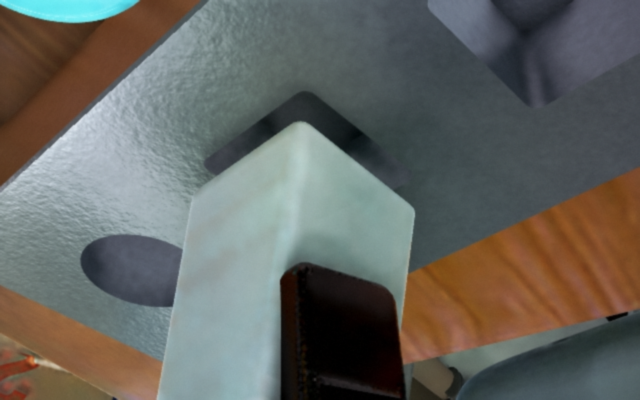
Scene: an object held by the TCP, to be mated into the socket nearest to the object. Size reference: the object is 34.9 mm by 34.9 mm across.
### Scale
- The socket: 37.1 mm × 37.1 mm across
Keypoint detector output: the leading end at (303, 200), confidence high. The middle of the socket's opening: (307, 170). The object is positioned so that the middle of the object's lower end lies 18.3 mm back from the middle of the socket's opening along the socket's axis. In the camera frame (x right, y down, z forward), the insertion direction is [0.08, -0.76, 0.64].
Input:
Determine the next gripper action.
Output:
Shift the object 11 mm to the far side. Then slide it straight in.
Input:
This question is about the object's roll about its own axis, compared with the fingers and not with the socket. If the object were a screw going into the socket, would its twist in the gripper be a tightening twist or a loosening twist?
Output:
It would be a tightening twist of 7 degrees.
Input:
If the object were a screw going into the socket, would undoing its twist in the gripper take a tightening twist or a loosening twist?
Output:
It would take a loosening twist of 7 degrees.
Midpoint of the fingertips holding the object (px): (275, 318)
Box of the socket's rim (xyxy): [198, 86, 417, 236]
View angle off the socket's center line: 48 deg
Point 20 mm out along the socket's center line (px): (299, 236)
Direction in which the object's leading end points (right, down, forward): [0.10, -0.74, 0.66]
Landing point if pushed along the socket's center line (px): (310, 139)
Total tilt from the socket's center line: 2 deg
